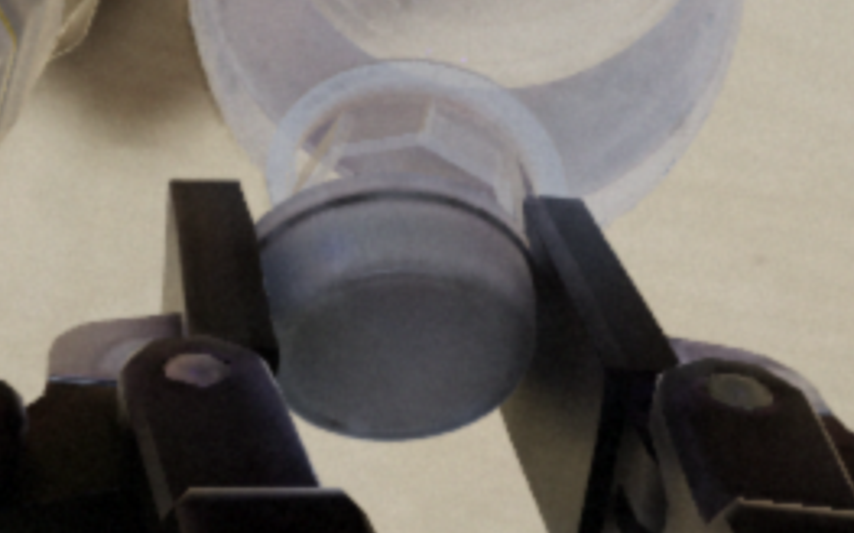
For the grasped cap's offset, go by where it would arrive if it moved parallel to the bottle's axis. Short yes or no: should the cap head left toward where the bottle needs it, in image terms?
No
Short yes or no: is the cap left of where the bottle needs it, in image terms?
Yes
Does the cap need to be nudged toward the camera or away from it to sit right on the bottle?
Toward it
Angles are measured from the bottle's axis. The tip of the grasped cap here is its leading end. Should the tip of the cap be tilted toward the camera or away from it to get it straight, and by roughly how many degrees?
Away from the camera, 5°
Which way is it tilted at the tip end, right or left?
left
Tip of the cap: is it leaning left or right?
Left.
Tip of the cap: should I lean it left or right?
Right.
